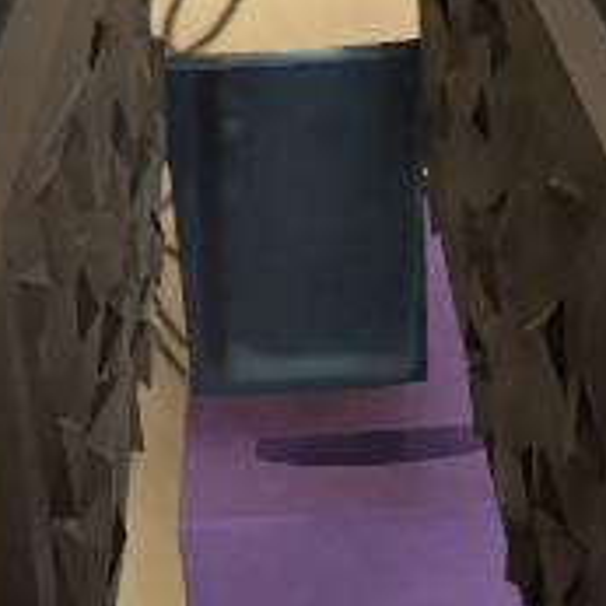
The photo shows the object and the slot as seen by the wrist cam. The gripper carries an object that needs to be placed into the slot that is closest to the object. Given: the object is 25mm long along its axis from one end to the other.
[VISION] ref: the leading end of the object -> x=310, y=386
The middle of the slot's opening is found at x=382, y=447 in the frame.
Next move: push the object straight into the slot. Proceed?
Not yet. Shift the object 4.6 mm right and 3.7 mm farther from the camera. Then guide it straight in.

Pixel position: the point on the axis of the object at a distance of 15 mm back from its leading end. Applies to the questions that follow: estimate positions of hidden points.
x=298, y=192

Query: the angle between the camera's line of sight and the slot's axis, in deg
48.8

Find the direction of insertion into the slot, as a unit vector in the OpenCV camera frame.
[0.06, 0.92, 0.39]

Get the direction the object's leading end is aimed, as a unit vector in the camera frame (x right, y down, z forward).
[0.06, 0.92, 0.40]

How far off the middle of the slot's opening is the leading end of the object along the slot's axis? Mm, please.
8.6 mm

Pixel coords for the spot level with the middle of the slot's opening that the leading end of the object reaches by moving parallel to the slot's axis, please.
x=317, y=488

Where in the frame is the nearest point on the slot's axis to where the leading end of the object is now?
x=377, y=348
